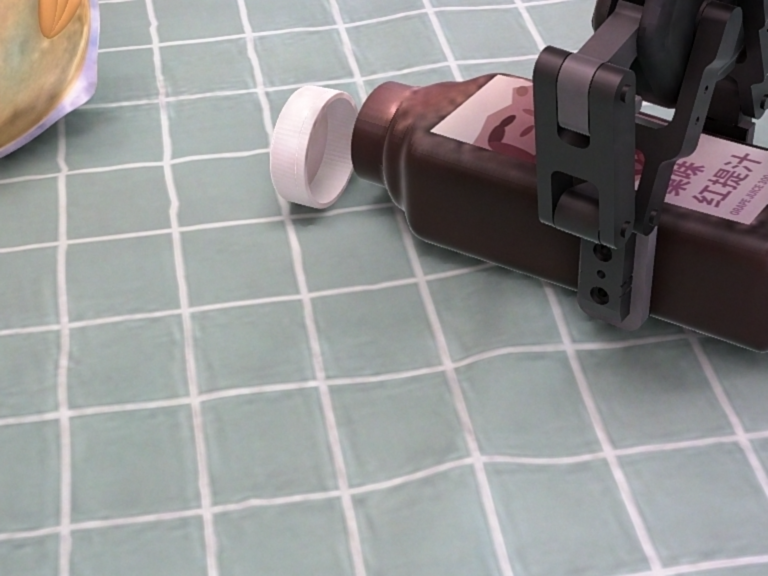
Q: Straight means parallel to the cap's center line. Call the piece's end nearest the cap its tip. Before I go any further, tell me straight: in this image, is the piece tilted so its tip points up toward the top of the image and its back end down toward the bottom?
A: Yes
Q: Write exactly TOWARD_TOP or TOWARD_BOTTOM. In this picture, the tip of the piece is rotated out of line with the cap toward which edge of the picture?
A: TOWARD_TOP
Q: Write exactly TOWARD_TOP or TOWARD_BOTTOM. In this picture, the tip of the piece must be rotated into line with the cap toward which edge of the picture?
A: TOWARD_BOTTOM
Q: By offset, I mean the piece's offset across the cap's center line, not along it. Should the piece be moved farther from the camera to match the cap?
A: No
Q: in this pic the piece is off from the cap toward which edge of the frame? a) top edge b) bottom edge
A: a
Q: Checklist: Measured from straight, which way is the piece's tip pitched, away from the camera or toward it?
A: The tip is pitched 6° away from the camera.
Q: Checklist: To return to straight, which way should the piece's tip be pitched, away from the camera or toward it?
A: The tip should be pitched 6° toward the camera.
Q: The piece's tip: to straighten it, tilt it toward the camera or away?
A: Toward, by 6°.
